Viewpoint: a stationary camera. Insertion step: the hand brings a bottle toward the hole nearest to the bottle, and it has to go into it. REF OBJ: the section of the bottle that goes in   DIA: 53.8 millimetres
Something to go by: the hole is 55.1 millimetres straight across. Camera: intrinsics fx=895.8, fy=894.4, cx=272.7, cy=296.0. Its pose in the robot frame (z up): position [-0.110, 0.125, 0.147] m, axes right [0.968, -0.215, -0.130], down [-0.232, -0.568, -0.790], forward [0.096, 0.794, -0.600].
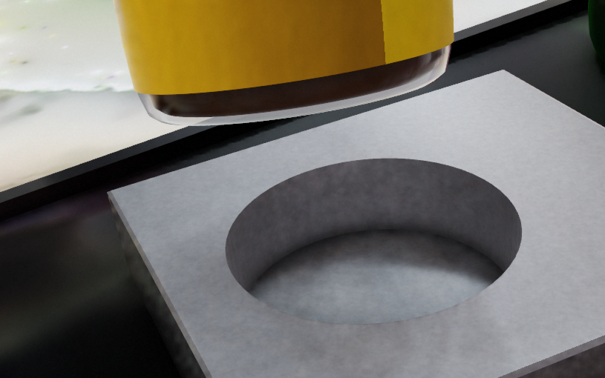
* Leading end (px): [296, 95]
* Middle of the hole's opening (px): [370, 230]
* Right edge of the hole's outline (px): [518, 214]
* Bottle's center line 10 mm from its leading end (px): [288, 34]
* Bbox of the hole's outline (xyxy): [226, 158, 520, 323]
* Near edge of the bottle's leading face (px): [291, 120]
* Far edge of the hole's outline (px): [359, 159]
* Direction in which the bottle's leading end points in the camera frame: [0.15, 0.93, 0.34]
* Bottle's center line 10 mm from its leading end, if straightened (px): [289, 38]
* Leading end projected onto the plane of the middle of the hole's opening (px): [314, 240]

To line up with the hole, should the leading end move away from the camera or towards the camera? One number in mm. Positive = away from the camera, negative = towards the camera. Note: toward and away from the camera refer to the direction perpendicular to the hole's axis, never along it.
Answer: 1

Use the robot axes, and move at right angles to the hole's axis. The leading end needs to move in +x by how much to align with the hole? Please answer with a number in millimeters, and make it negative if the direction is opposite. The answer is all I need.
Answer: 11

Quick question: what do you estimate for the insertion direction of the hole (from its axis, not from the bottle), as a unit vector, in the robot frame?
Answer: [0.00, 0.00, -1.00]

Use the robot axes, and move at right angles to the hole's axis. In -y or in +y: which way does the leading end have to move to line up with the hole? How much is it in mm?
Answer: -y, 1 mm

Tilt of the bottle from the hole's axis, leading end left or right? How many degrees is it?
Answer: Right, 1.7°

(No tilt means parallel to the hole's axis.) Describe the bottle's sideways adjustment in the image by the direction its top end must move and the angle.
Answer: Right, 1.7°

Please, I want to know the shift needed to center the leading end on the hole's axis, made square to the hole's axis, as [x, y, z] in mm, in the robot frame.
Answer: [10.5, -1.2, 0.0]

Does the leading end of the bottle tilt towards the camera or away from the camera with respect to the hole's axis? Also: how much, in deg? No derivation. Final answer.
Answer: Towards, 16.9°

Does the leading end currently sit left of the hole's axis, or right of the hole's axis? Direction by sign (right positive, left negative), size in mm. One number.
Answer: -11

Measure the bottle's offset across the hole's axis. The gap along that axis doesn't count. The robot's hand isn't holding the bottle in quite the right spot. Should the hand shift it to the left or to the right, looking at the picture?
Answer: It should shift it to the right.

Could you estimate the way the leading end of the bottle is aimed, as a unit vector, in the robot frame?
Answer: [-0.04, -0.29, -0.96]
